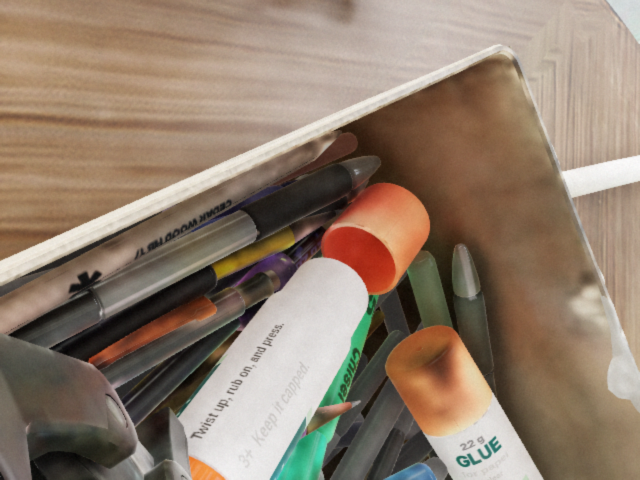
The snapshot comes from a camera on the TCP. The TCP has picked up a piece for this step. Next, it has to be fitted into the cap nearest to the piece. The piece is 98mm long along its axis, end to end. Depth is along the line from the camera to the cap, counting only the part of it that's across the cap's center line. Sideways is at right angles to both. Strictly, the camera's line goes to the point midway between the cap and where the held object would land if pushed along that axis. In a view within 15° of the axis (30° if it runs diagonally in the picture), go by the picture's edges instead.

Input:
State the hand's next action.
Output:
Tilt the piece's tail end 3° to the left and 10° away from the viewer, pivoting on its leading end. Move the piece 0.07 cm to the right and 0.54 cm toward the viewer. Then guide it straight in.
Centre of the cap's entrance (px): [359, 260]
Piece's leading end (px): [330, 292]
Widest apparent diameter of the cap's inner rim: 80 px
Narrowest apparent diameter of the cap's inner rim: 55 px
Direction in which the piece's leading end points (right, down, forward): [0.37, -0.47, 0.80]
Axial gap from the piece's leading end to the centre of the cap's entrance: 1.22 cm
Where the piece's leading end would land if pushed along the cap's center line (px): [349, 268]
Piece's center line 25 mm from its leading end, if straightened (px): [286, 347]
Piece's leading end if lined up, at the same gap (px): [339, 284]
